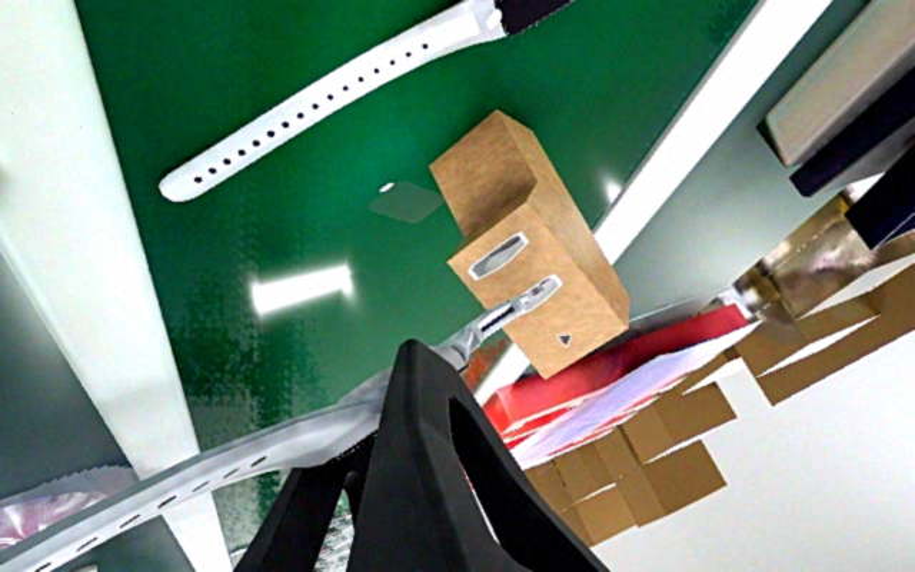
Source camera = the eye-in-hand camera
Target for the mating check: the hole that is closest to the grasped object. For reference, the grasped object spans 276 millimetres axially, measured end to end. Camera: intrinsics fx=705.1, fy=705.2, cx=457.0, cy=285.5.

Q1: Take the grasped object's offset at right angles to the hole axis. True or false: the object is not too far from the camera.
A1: True
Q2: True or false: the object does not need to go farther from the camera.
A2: False
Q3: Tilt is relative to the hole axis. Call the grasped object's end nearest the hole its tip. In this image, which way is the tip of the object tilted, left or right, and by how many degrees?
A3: Right, 9 degrees
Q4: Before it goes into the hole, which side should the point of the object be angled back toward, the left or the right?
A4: It should be angled back toward the left.
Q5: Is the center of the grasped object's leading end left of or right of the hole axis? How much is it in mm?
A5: 2.9 mm left
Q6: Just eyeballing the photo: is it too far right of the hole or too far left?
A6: It's too far left.
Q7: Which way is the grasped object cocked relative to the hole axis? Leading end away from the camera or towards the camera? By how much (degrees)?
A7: 12° away
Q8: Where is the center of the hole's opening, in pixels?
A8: x=532, y=298
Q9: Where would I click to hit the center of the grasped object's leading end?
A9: x=522, y=302
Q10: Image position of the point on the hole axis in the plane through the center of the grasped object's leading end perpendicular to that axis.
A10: x=528, y=308
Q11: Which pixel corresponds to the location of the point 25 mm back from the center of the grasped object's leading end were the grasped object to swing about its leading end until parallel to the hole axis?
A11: x=511, y=330
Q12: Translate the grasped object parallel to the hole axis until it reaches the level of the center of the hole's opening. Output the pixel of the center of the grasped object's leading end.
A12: x=526, y=292
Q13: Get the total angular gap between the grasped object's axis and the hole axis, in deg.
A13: 15
